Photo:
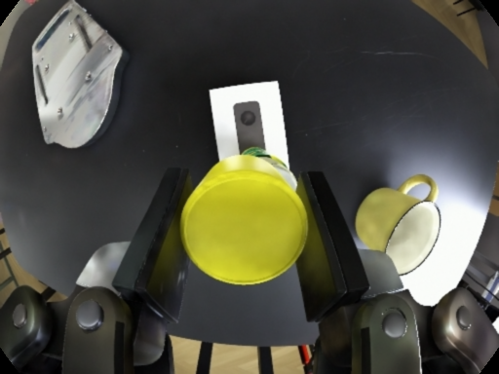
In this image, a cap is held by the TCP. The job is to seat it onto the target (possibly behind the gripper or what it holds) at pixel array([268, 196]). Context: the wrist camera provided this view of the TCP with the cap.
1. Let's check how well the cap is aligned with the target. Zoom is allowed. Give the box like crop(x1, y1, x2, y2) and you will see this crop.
crop(130, 110, 310, 290)
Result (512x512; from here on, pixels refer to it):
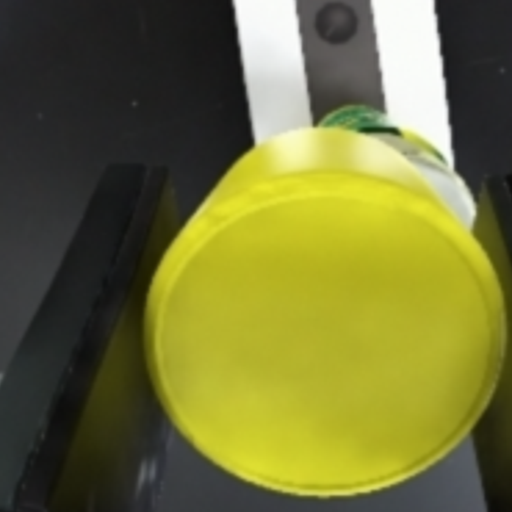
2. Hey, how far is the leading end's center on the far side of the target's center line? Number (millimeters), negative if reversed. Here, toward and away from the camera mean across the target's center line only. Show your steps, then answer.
Leading end at x=323, y=248, target at x=394, y=245
Gap along the axis ≈ 8.1 mm
Pushed straight on, it lands at x=323, y=231
Its miss has a component of 28.6 px towards the camera
Scale that way ≈ 6.9 px/mm
Offset = 28.6 / 6.9 = 4.1 mm
So: -4.1
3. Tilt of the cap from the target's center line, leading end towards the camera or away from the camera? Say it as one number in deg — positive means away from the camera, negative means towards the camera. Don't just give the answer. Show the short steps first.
If it were straight, the cap would be seen about 16° from end-on
It's seen about 18° from end-on
Its back end leans 18 - 16 = 2° away from the camera, so its leading end points towards the camera
So: -2
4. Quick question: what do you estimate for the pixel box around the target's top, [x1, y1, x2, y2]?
[305, 157, 480, 327]
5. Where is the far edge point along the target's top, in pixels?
x=409, y=325
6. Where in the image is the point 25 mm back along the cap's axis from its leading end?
x=325, y=338
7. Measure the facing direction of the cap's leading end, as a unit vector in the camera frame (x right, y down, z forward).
[-0.04, -0.26, 0.97]
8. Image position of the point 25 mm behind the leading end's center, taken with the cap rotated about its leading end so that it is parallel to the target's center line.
x=321, y=331
